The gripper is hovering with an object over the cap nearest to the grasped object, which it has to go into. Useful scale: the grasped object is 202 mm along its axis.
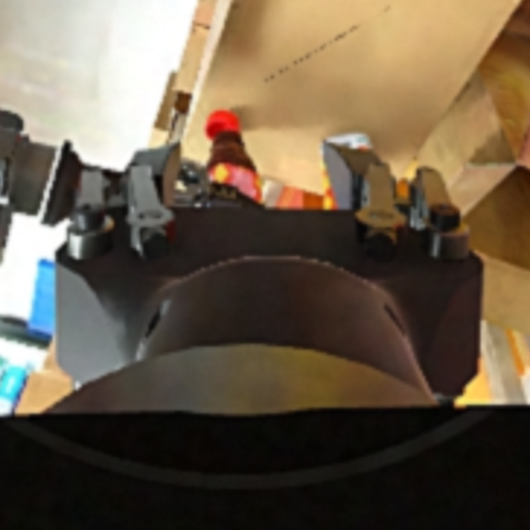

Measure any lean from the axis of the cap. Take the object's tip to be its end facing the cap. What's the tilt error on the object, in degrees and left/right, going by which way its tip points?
9° left

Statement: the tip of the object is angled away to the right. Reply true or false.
false
